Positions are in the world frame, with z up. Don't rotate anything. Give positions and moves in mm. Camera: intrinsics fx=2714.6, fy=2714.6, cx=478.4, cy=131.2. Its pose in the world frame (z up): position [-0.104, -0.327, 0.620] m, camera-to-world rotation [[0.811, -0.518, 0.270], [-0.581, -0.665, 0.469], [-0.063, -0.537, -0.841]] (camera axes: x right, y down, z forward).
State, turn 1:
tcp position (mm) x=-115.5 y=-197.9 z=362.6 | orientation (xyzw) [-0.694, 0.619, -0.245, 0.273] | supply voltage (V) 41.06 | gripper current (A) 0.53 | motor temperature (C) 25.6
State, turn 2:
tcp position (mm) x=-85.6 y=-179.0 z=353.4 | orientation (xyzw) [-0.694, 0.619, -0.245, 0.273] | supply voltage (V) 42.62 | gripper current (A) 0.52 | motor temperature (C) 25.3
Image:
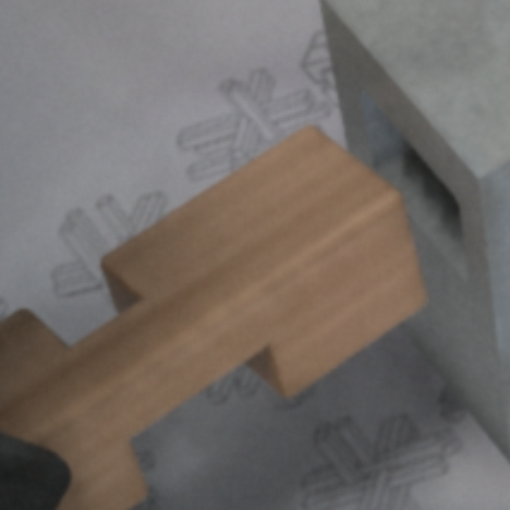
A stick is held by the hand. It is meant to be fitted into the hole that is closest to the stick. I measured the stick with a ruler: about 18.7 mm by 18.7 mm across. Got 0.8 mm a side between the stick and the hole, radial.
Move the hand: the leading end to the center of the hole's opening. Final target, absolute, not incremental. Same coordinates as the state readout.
x=-79.1 y=-178.4 z=351.8
